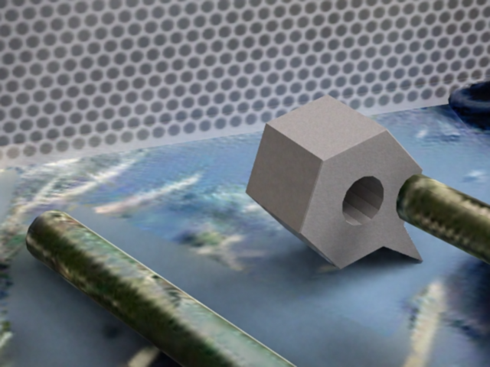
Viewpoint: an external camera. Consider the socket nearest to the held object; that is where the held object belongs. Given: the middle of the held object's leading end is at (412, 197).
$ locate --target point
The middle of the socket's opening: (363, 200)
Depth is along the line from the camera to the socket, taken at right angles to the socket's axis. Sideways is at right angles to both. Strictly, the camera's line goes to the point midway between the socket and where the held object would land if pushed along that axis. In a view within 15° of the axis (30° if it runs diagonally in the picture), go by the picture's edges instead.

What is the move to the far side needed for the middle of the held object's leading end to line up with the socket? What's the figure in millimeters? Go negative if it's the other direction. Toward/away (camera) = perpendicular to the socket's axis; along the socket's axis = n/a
-1

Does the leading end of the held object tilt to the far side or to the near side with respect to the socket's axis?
near side

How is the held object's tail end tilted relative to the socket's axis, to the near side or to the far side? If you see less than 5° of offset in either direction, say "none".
none

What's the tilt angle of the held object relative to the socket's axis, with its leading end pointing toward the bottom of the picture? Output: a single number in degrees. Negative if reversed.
5

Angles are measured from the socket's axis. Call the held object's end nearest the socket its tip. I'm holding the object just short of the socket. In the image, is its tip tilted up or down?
Down

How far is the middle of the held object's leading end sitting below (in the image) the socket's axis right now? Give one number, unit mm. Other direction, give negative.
-15

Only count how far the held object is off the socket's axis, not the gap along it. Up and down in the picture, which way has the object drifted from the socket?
Up
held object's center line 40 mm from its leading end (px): (472, 226)
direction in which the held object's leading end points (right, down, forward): [-0.60, -0.33, 0.72]
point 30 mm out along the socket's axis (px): (399, 225)
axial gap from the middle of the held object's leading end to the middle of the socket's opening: 27 mm
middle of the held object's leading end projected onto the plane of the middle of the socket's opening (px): (380, 176)
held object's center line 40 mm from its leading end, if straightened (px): (466, 231)
